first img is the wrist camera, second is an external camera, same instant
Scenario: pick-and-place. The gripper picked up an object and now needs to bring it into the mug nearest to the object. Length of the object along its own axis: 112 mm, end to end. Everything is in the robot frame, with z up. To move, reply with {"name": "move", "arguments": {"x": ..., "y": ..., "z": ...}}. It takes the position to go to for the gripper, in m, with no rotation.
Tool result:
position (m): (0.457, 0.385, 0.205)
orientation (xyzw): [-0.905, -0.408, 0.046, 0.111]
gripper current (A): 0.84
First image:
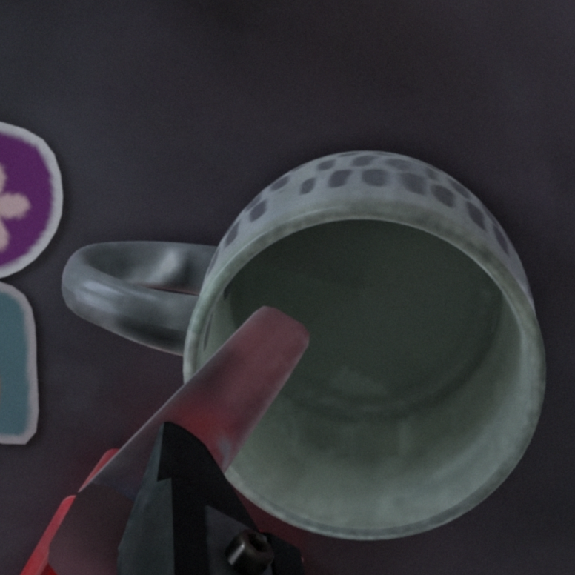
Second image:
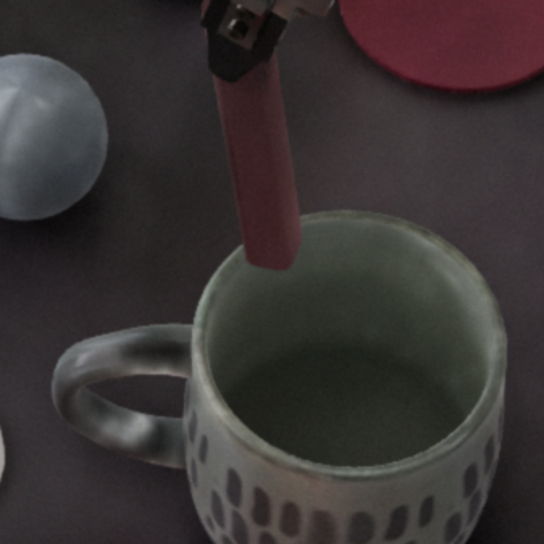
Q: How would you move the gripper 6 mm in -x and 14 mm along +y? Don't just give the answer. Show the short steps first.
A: Now at (0.457, 0.385, 0.205)
Move by (-0.006, 0.014, 0.000)
x: 0.457 - 0.006 = 0.451
y: 0.385 + 0.014 = 0.399
z: 0.205 + 0.000 = 0.205
Final answer: {"name": "move", "arguments": {"x": 0.451, "y": 0.399, "z": 0.205}}
